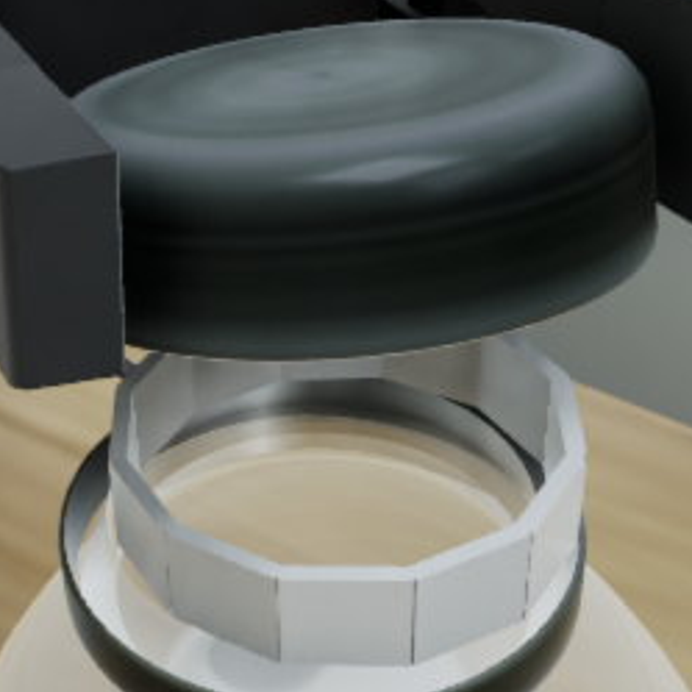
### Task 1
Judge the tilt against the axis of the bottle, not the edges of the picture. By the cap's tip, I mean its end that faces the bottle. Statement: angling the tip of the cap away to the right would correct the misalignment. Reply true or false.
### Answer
false
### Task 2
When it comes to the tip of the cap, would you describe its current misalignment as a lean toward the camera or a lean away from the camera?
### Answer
Toward
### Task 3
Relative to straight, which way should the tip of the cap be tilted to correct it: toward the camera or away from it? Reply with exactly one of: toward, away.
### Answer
away
